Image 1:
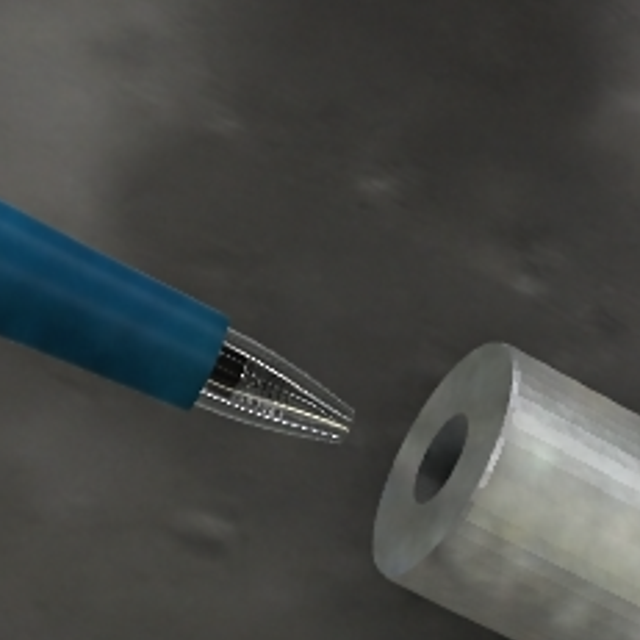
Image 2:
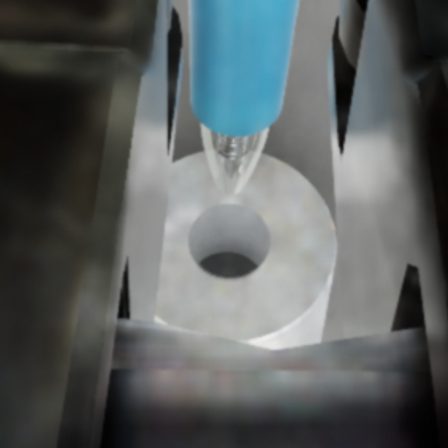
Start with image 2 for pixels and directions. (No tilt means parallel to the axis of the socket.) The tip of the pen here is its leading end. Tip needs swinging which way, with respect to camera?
Away from the camera.
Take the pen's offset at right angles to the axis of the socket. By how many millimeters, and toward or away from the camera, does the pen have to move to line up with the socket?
3 mm toward the camera.
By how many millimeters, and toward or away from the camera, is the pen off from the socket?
3 mm away from the camera.
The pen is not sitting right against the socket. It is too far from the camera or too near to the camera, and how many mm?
Too far from the camera, by 3 mm.
